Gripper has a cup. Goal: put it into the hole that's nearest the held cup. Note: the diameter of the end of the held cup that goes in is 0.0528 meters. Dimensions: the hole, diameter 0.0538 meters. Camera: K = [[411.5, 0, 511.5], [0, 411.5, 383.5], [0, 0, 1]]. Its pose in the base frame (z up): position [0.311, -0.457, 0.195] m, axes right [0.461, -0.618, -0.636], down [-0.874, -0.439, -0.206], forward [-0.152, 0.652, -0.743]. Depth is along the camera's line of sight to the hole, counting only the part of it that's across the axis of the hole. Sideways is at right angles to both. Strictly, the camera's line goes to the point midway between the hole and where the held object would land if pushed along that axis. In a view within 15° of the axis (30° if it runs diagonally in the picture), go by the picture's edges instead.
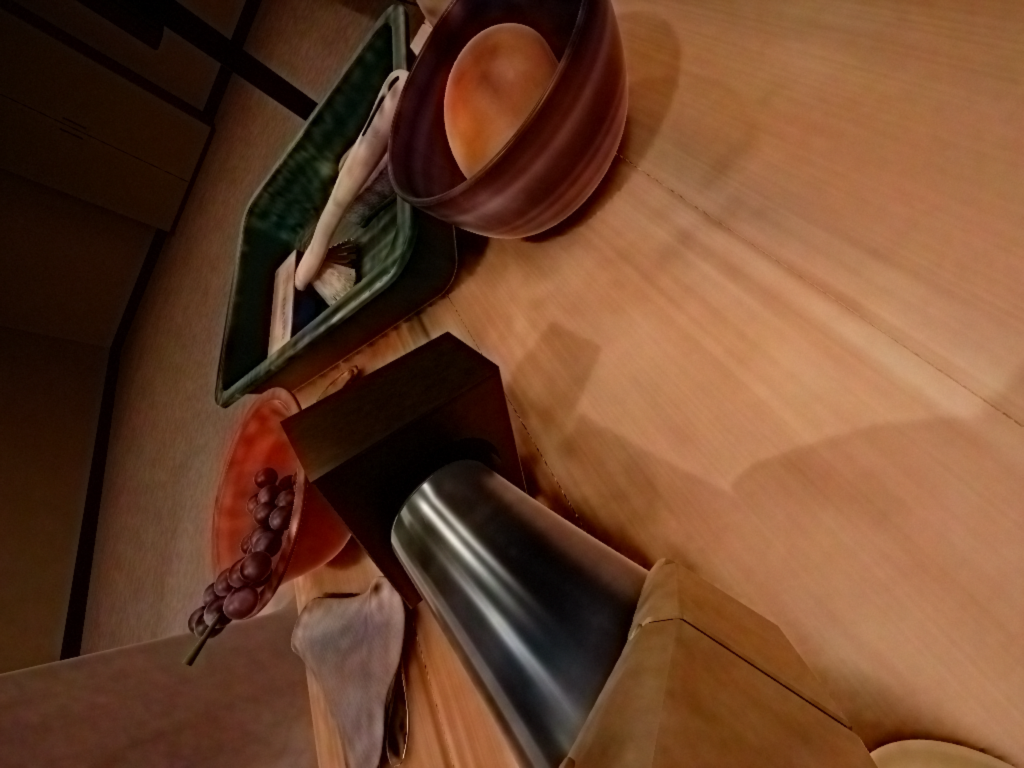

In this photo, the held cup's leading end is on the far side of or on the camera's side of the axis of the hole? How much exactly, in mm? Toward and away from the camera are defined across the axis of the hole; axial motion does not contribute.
6.9 mm to the camera's side
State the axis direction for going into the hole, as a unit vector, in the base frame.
[0.00, 1.00, 0.00]
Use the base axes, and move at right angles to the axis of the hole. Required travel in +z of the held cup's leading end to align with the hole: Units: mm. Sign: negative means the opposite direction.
-10.1
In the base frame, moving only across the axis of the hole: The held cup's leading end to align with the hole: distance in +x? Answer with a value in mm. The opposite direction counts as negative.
2.6
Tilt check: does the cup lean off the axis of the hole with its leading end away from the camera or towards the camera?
Towards
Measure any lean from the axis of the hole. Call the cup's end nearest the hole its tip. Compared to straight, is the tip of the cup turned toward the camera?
Yes
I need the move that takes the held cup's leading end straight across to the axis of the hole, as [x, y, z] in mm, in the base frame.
[2.6, 0.0, -10.1]
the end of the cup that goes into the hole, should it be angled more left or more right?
right
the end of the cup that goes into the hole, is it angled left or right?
left
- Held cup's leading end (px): (440, 505)
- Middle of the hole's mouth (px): (452, 490)
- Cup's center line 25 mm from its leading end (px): (479, 547)
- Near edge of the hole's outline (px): (426, 457)
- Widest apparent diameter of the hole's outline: 127 px
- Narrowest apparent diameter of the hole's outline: 75 px
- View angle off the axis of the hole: 53 degrees
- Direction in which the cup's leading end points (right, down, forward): [-0.69, -0.47, 0.55]
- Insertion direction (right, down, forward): [-0.62, -0.44, 0.65]
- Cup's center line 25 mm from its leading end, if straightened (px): (474, 548)
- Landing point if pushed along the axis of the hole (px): (431, 495)
